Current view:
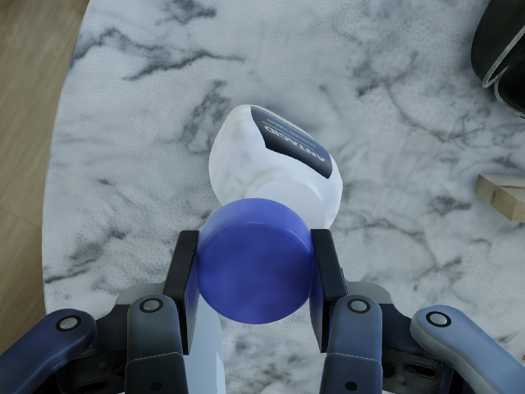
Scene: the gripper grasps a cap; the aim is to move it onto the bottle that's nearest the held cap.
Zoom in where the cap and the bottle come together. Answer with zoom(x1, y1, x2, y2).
zoom(150, 100, 390, 340)
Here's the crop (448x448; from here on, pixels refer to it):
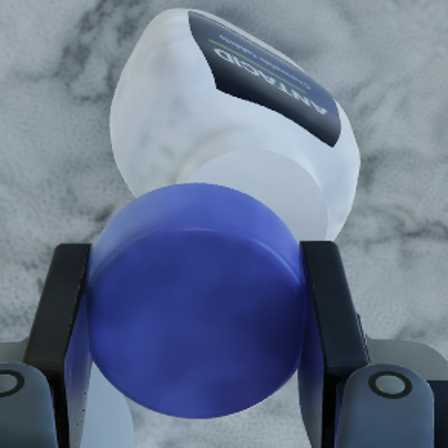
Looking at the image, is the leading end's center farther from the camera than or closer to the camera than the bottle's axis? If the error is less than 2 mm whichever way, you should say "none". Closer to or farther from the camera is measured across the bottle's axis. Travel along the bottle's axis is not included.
Closer
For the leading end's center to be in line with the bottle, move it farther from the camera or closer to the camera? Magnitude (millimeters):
Farther, 7 mm
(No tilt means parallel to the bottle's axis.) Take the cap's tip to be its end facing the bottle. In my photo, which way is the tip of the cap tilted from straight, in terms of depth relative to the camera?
Toward the camera
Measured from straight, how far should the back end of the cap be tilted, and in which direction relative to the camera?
3.6°, toward the camera
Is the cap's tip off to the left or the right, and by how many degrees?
The right, 2.1°
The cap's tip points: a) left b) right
b
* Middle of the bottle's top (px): (250, 223)
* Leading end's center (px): (197, 281)
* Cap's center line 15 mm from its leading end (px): (197, 327)
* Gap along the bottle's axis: 41 mm
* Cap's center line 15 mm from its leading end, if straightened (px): (199, 322)
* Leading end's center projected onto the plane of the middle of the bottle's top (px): (193, 201)
